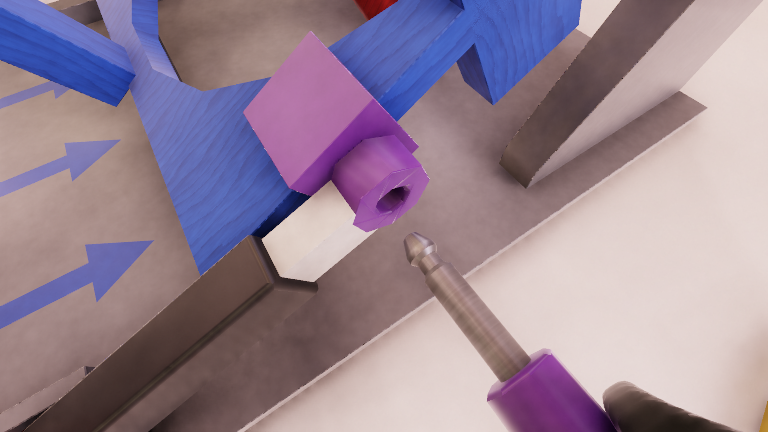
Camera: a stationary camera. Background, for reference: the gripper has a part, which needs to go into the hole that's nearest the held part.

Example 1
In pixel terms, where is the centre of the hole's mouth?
(391, 201)
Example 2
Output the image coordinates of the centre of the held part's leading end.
(409, 236)
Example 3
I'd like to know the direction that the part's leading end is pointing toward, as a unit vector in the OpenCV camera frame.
[-0.56, -0.71, 0.43]
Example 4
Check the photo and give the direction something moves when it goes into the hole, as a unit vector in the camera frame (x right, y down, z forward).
[-0.56, -0.72, 0.40]
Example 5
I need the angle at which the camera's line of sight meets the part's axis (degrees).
70 degrees
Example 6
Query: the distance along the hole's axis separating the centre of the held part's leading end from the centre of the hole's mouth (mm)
8.2 mm
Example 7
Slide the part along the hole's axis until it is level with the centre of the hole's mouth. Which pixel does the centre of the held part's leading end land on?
(390, 213)
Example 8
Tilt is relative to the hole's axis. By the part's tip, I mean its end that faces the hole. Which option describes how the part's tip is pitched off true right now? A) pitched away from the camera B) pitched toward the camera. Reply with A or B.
A
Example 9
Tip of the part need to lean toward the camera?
Yes
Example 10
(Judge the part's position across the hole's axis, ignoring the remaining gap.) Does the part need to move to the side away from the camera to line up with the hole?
No
